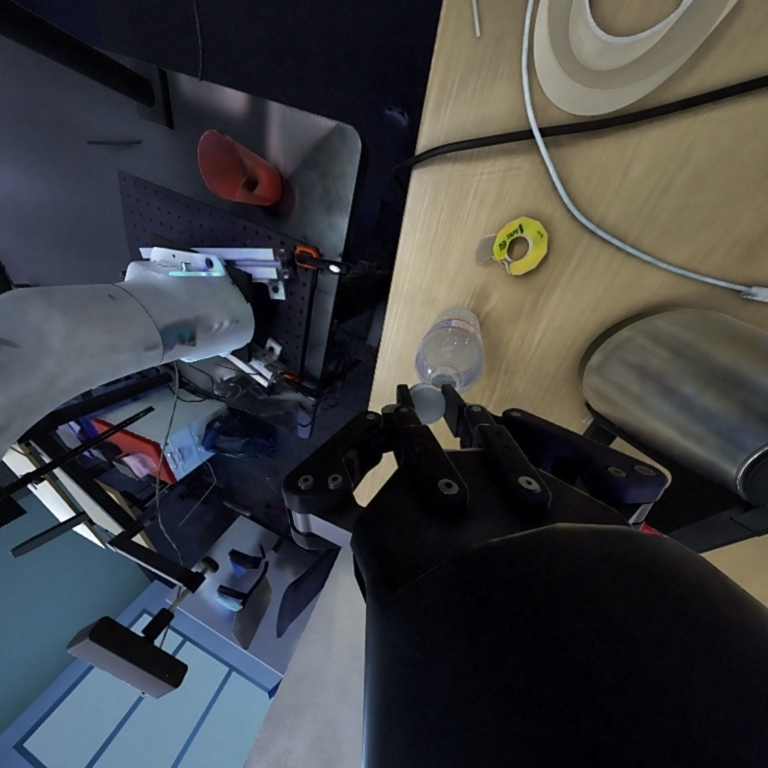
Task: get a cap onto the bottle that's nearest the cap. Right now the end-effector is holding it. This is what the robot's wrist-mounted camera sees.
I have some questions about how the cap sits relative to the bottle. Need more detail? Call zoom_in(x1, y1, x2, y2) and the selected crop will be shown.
zoom_in(360, 340, 480, 460)
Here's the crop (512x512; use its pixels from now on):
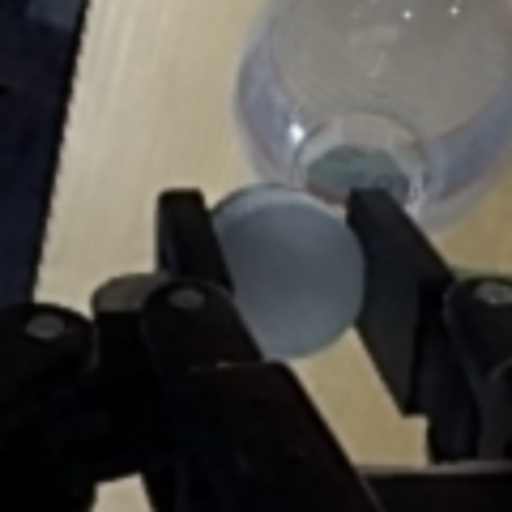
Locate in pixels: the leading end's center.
[269, 263]
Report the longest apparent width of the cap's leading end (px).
168
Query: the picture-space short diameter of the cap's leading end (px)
158
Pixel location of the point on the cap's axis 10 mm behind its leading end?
[281, 280]
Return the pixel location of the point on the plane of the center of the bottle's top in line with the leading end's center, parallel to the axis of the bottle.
[283, 221]
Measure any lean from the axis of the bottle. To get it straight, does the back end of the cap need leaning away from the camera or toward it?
Away from the camera
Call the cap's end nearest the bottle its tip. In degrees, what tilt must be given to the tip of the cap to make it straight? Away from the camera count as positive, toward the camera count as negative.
-19°
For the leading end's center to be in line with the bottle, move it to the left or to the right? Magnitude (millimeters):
11.0 mm right
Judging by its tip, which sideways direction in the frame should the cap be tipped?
Right
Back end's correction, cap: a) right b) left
b
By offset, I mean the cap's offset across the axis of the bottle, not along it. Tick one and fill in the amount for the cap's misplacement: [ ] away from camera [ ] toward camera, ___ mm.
Away from camera, 9.1 mm
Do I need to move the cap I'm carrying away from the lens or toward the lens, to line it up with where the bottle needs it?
I need to move it toward the lens.
